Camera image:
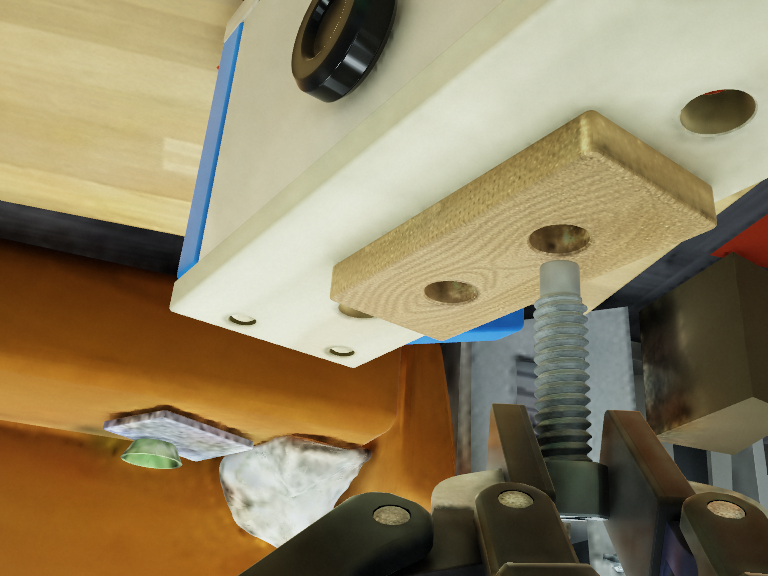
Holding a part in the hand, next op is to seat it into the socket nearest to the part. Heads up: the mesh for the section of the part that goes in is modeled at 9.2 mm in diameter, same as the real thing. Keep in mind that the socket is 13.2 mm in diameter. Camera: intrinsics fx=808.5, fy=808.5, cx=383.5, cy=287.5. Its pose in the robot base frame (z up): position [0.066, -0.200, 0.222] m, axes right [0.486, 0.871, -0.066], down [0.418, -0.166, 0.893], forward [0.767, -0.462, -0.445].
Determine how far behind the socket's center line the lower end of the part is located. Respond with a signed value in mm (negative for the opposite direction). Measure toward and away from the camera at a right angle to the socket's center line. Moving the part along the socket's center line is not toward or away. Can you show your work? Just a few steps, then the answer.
Leading end at [559, 265], socket at [559, 240]
Gap along the axis ≈ 7.1 mm
Pushed straight in, it lands at [558, 236]
Its miss has a component of 4.2 px toward the viewer
Scale that way ≈ 2.29 px/mm
Offset = 4.2 / 2.29 = 1.8 mm
Final answer: -1.8
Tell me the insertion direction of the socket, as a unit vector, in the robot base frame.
[0.00, 0.00, -1.00]
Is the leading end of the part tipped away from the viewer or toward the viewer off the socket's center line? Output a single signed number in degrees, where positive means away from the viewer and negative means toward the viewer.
-8
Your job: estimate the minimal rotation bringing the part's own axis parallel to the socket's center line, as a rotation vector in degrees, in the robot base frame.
[-3, -8, 0]
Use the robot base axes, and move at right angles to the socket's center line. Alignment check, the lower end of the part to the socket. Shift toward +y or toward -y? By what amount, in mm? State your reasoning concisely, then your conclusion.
Move to the right ≈ 0.2 mm, along [0.30, 0.95, 0.00]
Move away from the viewer ≈ 1.8 mm, along [0.95, -0.30, 0.00]
y: 0.2 × 0.95 + 1.8 × -0.3 = -0.4 mm
Final answer: -y, 0.4 mm
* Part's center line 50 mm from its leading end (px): [564, 506]
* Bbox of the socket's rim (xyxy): [529, 225, 590, 255]
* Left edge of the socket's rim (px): [529, 242]
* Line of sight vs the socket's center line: 60°
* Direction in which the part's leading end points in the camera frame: [0.05, -0.95, 0.31]
